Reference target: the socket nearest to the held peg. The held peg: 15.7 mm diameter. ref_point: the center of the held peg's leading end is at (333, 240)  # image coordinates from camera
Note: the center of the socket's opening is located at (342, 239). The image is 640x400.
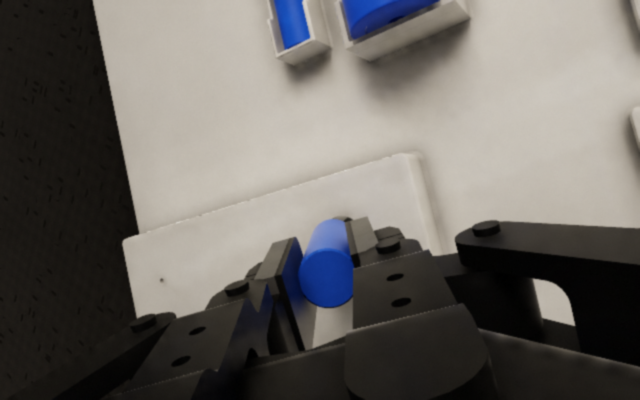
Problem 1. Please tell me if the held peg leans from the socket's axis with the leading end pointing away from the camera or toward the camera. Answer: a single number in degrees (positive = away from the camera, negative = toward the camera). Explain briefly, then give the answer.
Leading end at (333, 240)
30 mm back along its center line: (330, 261)
If it were straight, that would be at (285, 252)
The difference has a component of 35.7 px toward the camera
At about 2.85 px/mm, that's 35.7 / 2.85 = 12.5 mm
Its rear end leans asin(12.5 / 30) = 25° that way, so its leading end points away from the camera
Answer: 25
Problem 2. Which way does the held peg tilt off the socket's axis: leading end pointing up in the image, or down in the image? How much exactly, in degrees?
up, 11 deg
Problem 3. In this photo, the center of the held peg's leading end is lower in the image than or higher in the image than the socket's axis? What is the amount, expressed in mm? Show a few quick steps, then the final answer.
Leading end at (333, 240), socket at (342, 239)
Gap along the axis ≈ 6.4 mm
Pushed straight in, it lands at (341, 238)
Its miss has a component of 0.8 px up in the image
Scale that way ≈ 2.77 px/mm
Offset = 0.8 / 2.77 = 0.3 mm
Answer: higher, 0.3 mm
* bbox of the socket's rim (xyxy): [322, 216, 363, 262]
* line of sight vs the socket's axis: 28 deg
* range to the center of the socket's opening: 18.1 cm
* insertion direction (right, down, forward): [0.50, -0.04, 0.87]
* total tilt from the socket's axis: 27 deg
